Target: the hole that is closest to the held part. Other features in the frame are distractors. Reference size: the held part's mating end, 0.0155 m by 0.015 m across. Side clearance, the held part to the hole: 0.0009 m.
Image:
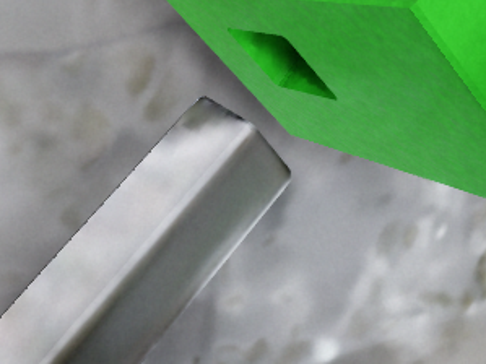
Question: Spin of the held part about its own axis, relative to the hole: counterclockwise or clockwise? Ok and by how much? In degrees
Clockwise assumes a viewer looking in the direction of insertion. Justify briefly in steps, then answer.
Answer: Across its leading end, its midline runs from [225, 106] to [269, 158]
Matched to the hole, that would run from [222, 104] to [272, 160]
So it's rolled about 8° clockwise
Answer: clockwise, 8 degrees

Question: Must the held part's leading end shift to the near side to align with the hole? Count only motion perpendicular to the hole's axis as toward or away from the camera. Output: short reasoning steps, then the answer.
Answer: Leading end at [248, 133], hole at [280, 63]
Gap along the axis ≈ 13.7 mm
Pushed straight in, it lands at [293, 69]
Its miss has a component of 2.6 px to the near side
Scale that way ≈ 1.89 px/mm
Offset = 2.6 / 1.89 = 1.4 mm
Answer: no

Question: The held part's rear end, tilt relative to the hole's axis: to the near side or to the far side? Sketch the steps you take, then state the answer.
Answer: If it were straight, the held part would be seen about 77° from end-on
It's seen about 81° from end-on
Its rear end leans 81 - 77 = 4° to the far side, so its leading end points to the near side
Answer: far side

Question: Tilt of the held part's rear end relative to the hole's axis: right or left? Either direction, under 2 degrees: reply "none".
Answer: left

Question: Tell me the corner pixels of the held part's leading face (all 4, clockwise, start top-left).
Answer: [200, 90], [253, 123], [297, 177], [243, 141]

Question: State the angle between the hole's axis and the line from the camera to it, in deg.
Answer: 71 degrees

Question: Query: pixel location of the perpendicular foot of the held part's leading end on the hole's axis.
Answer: [235, 125]
